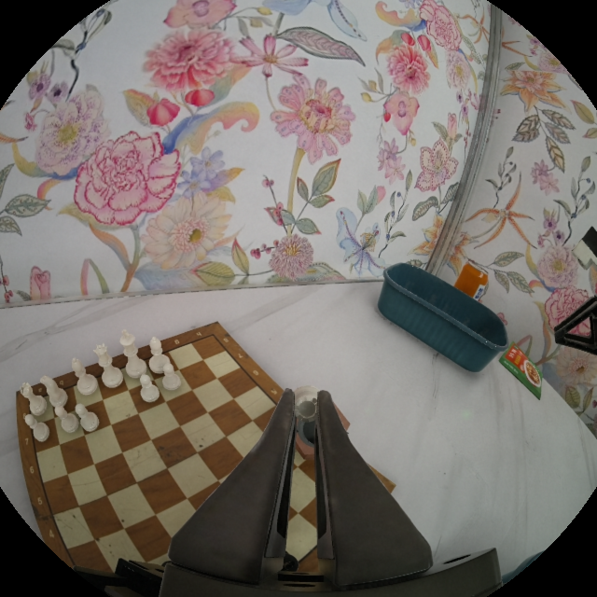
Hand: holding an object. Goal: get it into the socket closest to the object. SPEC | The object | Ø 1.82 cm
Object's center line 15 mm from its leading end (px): (307, 406)
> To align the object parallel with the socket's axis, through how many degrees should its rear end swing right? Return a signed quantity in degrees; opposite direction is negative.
-6.0
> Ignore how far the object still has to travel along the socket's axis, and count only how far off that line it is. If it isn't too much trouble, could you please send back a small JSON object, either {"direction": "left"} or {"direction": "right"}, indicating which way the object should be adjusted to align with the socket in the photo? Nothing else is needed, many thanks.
{"direction": "right"}
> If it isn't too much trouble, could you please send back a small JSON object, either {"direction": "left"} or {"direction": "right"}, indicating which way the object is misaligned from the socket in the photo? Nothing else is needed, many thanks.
{"direction": "left"}
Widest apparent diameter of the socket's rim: 37 px
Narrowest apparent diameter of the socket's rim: 34 px
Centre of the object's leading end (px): (307, 402)
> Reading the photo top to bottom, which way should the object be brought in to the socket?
Toward the bottom
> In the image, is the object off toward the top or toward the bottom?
Top
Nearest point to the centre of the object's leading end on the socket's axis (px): (313, 420)
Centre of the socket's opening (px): (318, 427)
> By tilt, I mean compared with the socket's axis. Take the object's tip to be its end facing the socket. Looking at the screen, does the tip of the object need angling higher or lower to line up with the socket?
Lower
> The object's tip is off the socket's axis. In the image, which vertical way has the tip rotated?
Up
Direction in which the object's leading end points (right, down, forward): [0.03, 0.32, 0.95]
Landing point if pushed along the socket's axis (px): (313, 413)
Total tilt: 18.4°
